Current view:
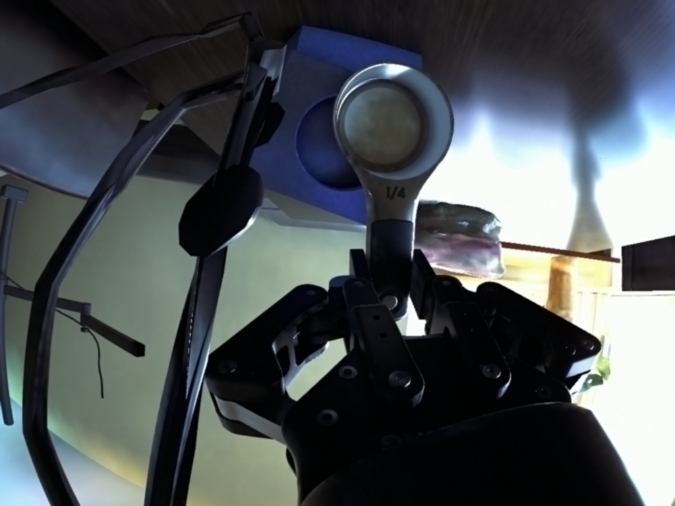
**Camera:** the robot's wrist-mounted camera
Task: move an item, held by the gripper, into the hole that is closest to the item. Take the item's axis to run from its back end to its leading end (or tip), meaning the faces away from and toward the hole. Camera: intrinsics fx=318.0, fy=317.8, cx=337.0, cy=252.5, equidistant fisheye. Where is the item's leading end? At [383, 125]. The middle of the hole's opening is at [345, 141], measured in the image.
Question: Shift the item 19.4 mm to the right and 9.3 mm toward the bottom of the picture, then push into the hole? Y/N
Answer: No. That move goes the wrong way. Tilt the item's back end 4° to the left and 2° toward the bottom of the picture, pivoting on its leading end. Move the item 19.4 mm to the left and 9.3 mm toward the bottom of the picture. Then push it straight in.
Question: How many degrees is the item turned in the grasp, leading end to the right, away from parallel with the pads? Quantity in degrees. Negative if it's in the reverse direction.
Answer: -6
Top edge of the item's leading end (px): [382, 78]
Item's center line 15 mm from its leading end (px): [391, 122]
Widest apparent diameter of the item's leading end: 97 px
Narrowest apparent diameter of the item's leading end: 92 px
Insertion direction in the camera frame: [-0.06, -0.33, 0.94]
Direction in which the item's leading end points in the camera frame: [-0.13, -0.29, 0.95]
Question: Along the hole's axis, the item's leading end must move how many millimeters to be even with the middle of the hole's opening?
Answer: Unclear from nearly end-on: roughly 0 to 18 mm. A look from the side would help.
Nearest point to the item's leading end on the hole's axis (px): [346, 141]
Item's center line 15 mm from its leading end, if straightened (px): [389, 123]
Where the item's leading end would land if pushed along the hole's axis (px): [380, 126]
